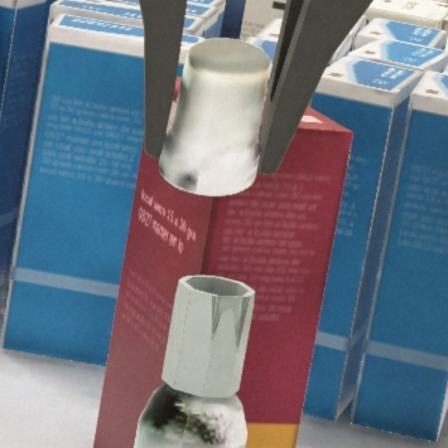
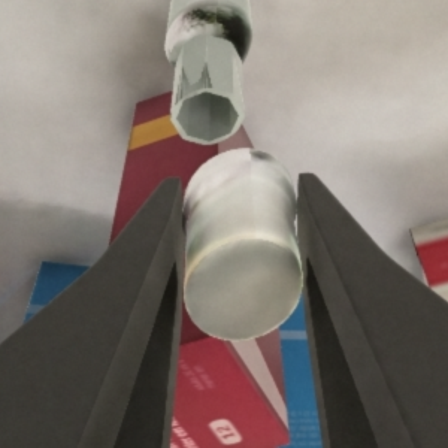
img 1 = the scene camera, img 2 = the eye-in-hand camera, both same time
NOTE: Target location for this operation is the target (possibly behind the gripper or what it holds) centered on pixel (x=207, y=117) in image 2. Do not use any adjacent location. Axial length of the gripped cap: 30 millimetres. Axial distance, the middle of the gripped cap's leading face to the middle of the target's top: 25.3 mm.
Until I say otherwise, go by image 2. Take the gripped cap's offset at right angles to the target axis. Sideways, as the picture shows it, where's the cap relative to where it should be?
Too far right
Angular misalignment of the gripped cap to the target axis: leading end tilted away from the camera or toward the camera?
away
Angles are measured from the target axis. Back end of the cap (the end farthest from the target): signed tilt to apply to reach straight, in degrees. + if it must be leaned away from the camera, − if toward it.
18°
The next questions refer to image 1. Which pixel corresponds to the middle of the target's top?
(217, 286)
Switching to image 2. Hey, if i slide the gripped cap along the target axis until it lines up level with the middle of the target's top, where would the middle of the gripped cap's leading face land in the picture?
(235, 116)
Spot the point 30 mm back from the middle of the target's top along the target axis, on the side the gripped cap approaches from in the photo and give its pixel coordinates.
(204, 215)
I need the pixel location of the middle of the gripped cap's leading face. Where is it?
(238, 196)
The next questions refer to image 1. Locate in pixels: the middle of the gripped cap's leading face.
(207, 172)
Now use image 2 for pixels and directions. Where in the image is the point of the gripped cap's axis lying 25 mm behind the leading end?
(242, 273)
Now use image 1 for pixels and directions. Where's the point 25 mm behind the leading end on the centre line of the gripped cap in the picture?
(226, 74)
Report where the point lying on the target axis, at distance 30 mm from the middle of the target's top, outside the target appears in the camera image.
(239, 156)
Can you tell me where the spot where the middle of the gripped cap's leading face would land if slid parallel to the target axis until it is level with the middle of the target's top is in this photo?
(188, 281)
